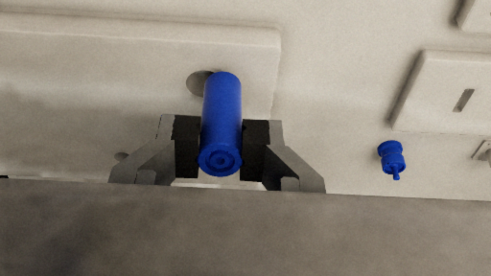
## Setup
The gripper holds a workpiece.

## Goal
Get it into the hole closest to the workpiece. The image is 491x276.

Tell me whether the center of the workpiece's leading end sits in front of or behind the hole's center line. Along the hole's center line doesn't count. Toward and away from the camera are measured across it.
In front
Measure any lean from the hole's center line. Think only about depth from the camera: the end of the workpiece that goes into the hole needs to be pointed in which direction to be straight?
Toward the camera
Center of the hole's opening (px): (205, 84)
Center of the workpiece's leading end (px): (222, 86)
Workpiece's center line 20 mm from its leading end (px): (221, 113)
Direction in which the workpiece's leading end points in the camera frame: [-0.01, -0.62, 0.79]
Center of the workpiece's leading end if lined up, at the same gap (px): (204, 92)
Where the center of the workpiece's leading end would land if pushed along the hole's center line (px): (223, 79)
